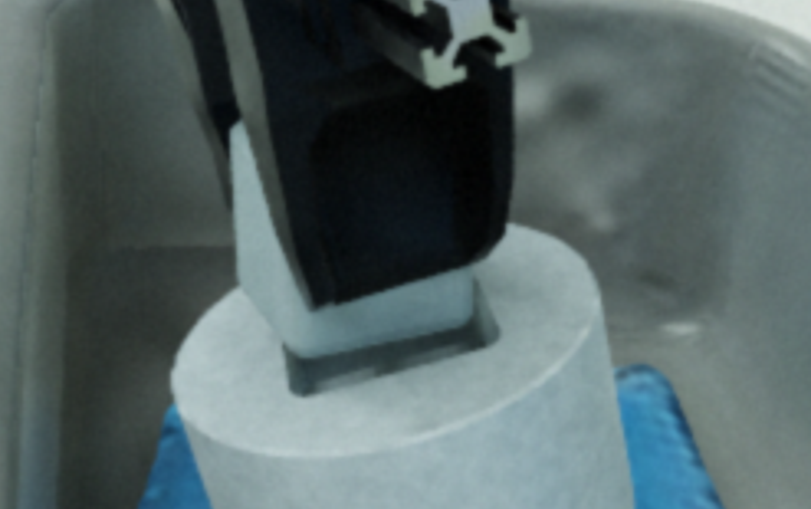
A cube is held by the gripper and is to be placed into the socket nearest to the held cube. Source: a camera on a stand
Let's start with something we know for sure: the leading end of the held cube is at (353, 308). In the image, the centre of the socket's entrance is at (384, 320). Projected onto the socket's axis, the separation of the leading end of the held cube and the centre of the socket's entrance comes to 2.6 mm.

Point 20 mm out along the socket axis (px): (349, 186)
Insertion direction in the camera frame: [0.17, 0.88, 0.45]
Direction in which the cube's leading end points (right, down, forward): [-0.03, 0.92, 0.38]
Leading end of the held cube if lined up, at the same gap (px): (379, 303)
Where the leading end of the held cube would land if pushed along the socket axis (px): (357, 325)
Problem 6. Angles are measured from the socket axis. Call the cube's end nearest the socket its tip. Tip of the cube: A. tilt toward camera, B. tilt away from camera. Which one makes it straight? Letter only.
B
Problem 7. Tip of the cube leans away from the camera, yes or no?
No
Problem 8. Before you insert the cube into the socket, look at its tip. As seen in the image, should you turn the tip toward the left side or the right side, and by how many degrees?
The right side, 12.2 degrees
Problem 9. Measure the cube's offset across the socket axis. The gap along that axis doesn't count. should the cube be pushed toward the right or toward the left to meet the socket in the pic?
toward the right
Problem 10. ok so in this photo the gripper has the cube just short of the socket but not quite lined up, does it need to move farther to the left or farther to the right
farther to the right
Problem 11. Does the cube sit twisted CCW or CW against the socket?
It sits twisted 14.9° CCW.
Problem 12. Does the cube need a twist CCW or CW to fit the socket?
It needs a 14.9° twist CW.
